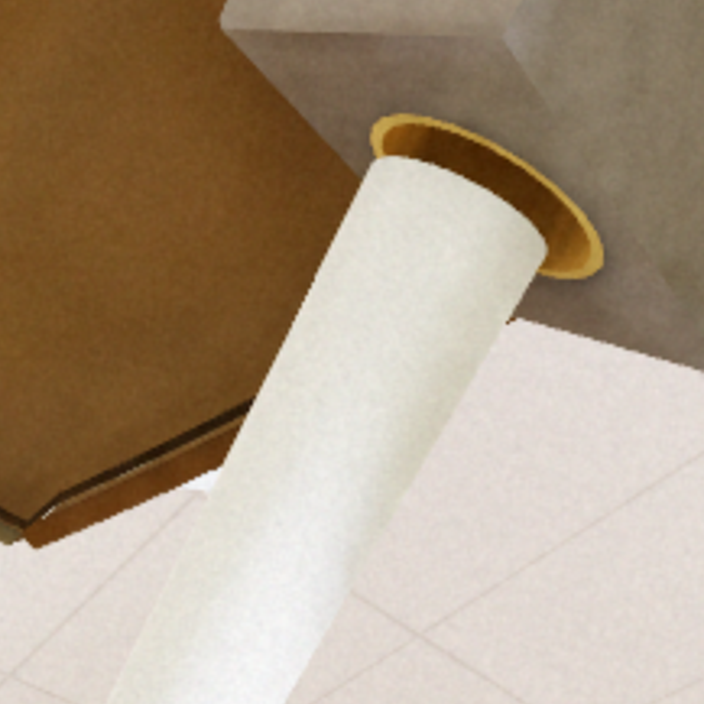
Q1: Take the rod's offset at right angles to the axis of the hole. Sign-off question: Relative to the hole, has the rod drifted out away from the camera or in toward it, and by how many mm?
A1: In toward the camera, 3.8 mm
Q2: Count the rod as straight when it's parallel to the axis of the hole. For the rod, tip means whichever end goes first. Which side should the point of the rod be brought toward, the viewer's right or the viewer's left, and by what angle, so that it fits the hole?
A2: The viewer's right, 3.2°
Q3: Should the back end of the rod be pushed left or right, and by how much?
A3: Left, 3.2°
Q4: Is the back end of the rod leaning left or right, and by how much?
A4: Right, 3.2°
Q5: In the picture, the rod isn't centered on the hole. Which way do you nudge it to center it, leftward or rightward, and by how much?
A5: Rightward, 1.6 mm
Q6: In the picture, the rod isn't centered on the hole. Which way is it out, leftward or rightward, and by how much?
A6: Leftward, 1.6 mm
